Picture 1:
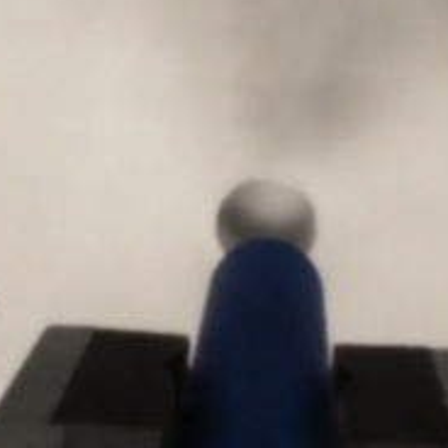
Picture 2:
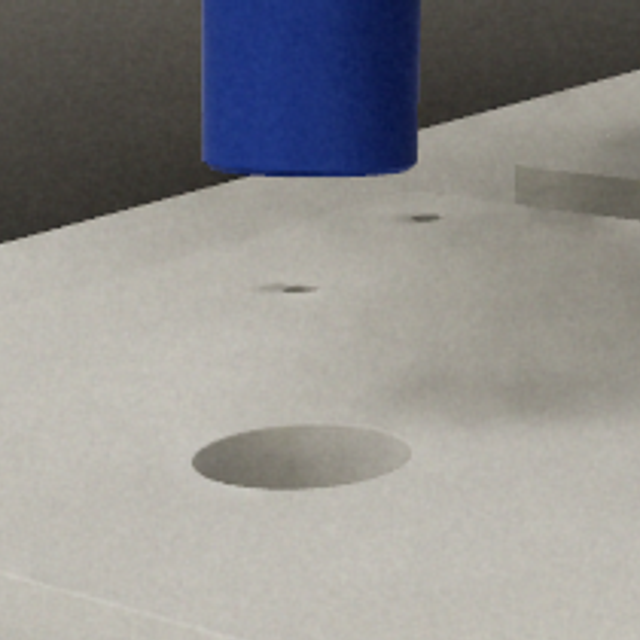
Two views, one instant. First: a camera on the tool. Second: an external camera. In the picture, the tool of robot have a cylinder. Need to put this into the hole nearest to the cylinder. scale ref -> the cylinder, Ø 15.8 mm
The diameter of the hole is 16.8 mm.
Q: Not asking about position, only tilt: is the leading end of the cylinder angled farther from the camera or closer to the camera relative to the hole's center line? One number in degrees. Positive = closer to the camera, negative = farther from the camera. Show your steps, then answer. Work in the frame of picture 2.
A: If it were straight, the cylinder would be seen about 79° from end-on
It's seen about 85° from end-on
Its back end leans 85 - 79 = 6° farther from the camera, so its leading end points closer to the camera
=> +6
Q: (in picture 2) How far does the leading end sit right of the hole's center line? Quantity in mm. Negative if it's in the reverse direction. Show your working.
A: Leading end at (309, 168), hole at (301, 454)
Gap along the axis ≈ 21.3 mm
Pushed straight in, it lands at (322, 447)
Its miss has a component of 20.6 px right
Scale that way ≈ 13.04 px/mm
Offset = 20.6 / 13.04 = 1.6 mm
=> +1.6
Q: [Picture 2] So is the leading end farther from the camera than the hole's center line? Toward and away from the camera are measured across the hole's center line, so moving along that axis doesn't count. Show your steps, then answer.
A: Picture 2: leading end at (309, 168), hole at (301, 454)
Picture 1: leading end at (266, 296), hole at (266, 226)
Let g be the gap along the axis, d the offset away from picture 2's camera, and s the offset to the right in picture 2
s ≈ 1.6 mm
In picture 2 it looks 20.8 mm out along the axis: 0.96 g + 0.29 d = 20.8
In picture 1 it looks 8.6 mm out along the axis: 0.49 g - 0.72 d - 0.5 s = 8.6
Solving: g = 21.2 mm, d = 1.4 mm
=> Yes
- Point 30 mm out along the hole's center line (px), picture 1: (259, 357)
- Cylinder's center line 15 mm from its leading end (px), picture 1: (261, 363)
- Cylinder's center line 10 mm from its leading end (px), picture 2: (311, 25)
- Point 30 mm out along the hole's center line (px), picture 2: (282, 50)
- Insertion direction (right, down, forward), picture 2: [0.05, 0.90, 0.43]
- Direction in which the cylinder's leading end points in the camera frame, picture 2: [-0.01, 0.94, 0.34]
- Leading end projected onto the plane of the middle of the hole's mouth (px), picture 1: (269, 214)
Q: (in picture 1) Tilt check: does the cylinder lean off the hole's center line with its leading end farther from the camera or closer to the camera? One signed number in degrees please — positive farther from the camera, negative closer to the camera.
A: +7
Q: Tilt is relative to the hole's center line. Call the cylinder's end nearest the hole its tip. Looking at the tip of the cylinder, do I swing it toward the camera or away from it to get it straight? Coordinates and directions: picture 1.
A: Toward
